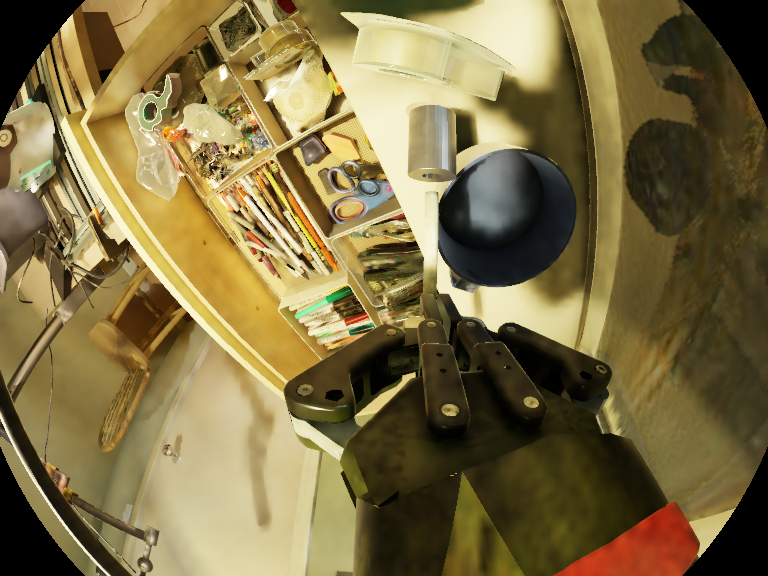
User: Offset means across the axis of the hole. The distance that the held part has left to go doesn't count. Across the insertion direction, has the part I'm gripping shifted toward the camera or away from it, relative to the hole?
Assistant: It has shifted away from the camera.
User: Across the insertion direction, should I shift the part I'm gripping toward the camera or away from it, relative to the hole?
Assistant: I should shift it toward the camera.
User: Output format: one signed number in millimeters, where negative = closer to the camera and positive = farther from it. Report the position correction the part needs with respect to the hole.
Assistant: -8.5
